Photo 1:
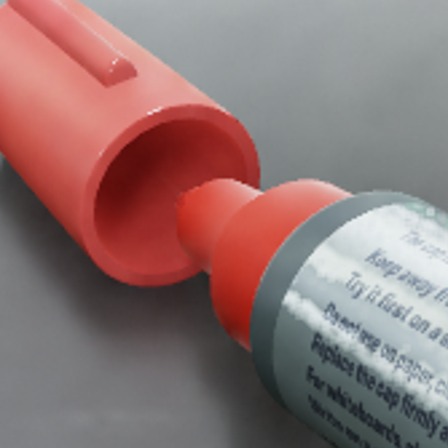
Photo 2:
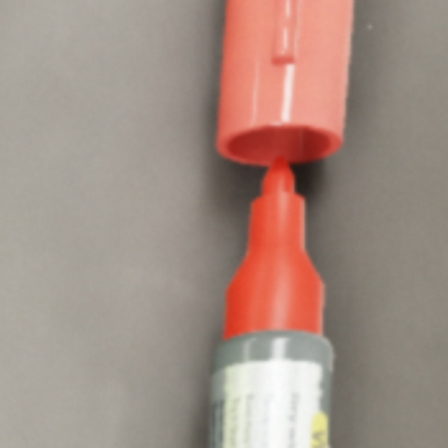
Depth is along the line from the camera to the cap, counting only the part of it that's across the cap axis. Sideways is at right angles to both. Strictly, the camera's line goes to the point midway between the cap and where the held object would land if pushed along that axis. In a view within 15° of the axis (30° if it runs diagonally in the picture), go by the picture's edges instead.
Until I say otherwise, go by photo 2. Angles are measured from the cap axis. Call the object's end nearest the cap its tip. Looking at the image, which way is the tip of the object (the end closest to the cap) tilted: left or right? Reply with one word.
left
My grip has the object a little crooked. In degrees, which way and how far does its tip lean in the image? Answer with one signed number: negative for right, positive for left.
2°
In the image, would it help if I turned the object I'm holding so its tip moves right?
Yes
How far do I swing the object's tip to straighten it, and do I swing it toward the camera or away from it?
8°, toward the camera
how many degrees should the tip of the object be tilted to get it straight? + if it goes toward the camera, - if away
+8°
